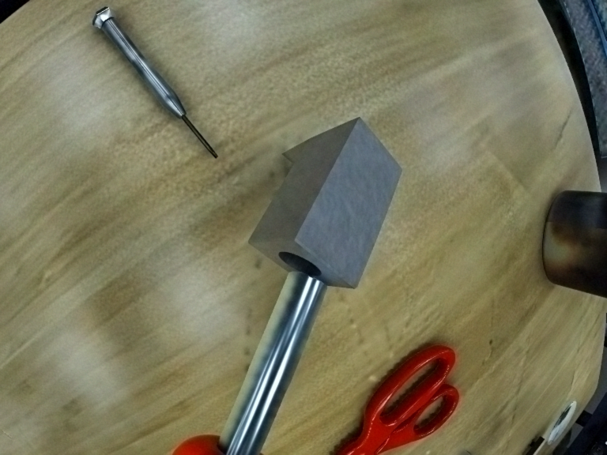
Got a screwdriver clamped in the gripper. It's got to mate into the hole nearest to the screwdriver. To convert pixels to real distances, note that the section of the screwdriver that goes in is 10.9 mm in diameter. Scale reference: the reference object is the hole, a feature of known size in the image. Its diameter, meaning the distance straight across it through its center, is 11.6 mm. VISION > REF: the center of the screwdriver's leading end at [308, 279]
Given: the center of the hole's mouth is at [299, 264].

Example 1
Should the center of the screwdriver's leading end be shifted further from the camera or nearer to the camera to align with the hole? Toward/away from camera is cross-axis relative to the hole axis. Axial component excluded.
nearer
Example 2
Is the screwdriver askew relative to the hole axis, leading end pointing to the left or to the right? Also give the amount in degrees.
4.1° left
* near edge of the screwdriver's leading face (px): [311, 275]
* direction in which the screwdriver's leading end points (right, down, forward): [0.37, -0.85, 0.38]
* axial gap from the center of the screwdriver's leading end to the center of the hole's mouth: 0.9 mm
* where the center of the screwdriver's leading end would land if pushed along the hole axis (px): [310, 276]
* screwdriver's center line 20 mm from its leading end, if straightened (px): [274, 348]
